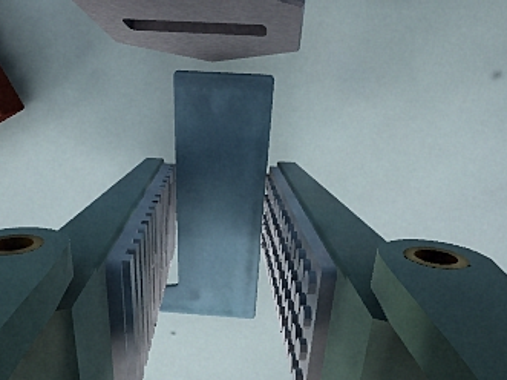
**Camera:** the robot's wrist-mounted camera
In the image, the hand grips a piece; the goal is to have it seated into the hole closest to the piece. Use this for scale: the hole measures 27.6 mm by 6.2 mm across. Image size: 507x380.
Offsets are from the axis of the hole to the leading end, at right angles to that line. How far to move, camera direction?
14.8 mm toward the camera.
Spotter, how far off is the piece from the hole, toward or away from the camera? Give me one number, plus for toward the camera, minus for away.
-14.8 mm
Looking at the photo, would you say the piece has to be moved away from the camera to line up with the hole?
No
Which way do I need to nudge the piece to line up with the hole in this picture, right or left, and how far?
Left, 6.8 mm
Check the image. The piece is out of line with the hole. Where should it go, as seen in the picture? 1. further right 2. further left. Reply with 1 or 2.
2
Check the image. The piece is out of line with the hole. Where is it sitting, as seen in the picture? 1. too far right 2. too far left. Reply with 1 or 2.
1
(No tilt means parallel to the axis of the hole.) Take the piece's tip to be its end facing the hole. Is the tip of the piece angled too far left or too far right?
Too far left
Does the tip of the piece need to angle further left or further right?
Further right
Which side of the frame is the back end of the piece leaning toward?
Right
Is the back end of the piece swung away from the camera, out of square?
Yes
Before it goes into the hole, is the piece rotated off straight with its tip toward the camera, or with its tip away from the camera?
It's rotated with its tip toward the camera.
